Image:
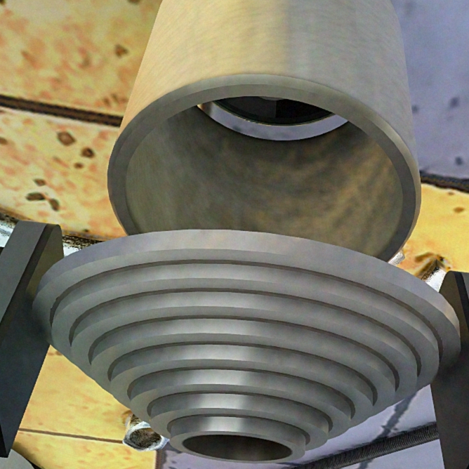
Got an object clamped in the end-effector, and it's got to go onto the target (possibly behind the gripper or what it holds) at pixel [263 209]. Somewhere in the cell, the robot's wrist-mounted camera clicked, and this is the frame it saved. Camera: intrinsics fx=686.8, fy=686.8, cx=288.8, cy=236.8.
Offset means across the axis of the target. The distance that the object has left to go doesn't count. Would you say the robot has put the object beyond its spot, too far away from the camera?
No
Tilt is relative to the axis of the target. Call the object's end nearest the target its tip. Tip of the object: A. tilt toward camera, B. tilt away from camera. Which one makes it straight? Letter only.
B
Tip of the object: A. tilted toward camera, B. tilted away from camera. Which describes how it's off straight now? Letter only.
A
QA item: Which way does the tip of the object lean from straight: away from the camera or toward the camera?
The tip leans 12° toward the camera.
